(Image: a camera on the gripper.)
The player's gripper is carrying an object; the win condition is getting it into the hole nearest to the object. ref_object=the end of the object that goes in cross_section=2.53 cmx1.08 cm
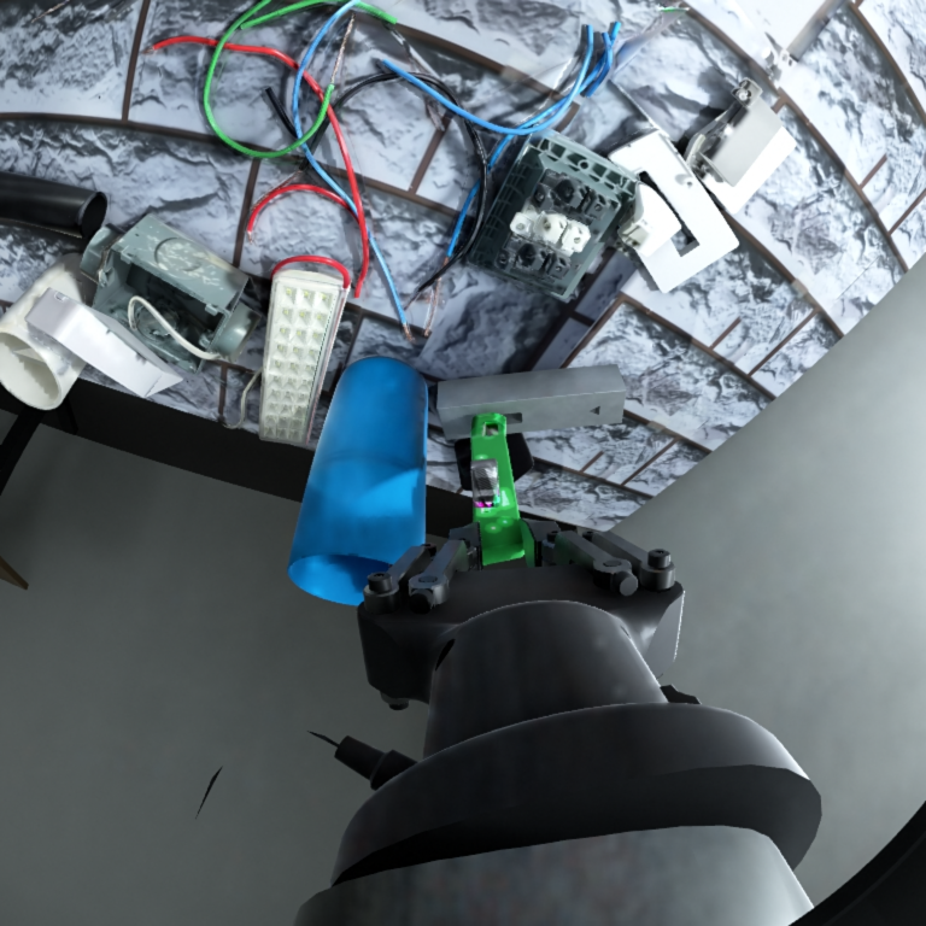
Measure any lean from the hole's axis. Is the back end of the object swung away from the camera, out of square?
No

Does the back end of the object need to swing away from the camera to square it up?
Yes

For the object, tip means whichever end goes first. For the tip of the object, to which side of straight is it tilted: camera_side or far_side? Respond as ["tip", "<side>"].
["tip", "far_side"]

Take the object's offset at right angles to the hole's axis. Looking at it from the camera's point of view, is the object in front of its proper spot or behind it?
front

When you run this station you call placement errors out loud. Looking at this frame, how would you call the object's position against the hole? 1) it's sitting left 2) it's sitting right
1

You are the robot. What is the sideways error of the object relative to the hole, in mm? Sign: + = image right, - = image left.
-13 mm

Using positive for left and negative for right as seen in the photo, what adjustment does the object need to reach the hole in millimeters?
-13 mm
